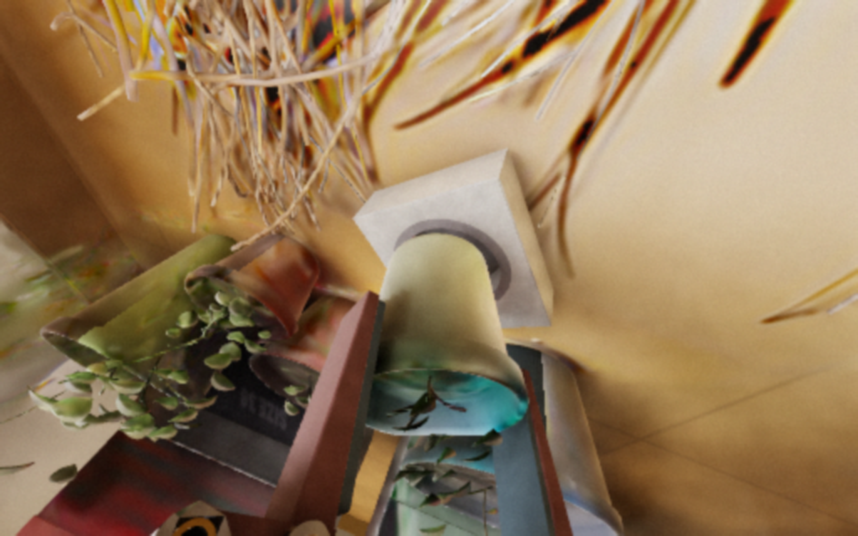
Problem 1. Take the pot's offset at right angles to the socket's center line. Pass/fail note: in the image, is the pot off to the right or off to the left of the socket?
Off to the left
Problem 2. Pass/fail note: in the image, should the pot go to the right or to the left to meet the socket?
To the right
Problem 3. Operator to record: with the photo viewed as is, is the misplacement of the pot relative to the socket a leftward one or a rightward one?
Leftward
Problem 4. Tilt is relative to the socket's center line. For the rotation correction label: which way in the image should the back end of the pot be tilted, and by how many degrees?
Left, 15°
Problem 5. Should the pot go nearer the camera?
No
